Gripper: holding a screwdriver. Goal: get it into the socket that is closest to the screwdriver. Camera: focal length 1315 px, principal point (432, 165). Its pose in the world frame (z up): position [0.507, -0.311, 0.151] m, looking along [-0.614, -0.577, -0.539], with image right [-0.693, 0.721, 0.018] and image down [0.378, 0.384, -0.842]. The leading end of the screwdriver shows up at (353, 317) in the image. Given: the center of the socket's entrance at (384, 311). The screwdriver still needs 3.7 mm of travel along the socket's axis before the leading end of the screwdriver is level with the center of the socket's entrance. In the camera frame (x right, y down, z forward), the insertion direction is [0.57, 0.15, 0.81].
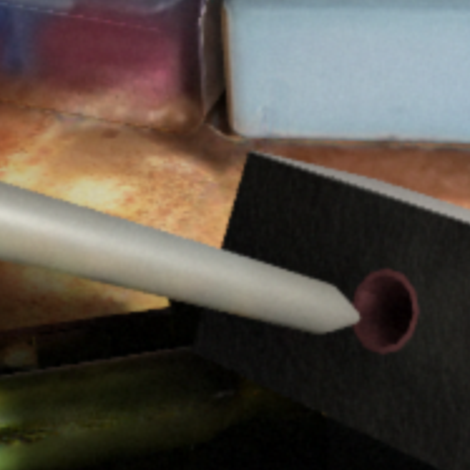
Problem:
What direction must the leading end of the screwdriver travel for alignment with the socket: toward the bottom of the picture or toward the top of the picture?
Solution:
up

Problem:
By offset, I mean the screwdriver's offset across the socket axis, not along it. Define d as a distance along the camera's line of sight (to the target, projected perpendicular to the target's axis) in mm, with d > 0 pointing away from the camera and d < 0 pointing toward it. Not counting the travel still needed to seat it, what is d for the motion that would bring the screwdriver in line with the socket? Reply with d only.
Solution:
-1.5

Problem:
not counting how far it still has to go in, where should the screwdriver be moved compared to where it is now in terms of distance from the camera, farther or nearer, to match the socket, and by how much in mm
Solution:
nearer, 1.5 mm

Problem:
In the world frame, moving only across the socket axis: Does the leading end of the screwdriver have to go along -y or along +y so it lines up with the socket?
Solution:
+y

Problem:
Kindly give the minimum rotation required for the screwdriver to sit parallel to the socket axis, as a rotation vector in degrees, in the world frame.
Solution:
[5, 9, -7]

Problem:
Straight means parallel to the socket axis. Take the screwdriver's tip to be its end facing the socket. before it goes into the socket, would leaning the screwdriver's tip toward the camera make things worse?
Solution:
no

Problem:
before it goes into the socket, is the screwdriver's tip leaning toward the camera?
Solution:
no

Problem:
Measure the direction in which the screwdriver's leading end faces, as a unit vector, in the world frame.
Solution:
[-0.73, -0.15, -0.67]

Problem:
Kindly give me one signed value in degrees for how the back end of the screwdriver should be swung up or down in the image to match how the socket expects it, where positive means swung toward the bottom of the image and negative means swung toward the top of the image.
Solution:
+5°

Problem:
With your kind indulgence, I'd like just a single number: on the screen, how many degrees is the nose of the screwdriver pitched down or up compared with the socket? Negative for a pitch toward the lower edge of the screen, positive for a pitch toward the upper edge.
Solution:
-5°

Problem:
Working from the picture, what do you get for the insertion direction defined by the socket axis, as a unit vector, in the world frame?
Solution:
[-0.83, 0.00, -0.55]
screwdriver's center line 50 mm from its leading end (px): (74, 234)
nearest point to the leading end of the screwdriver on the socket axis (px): (364, 309)
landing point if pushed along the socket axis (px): (373, 319)
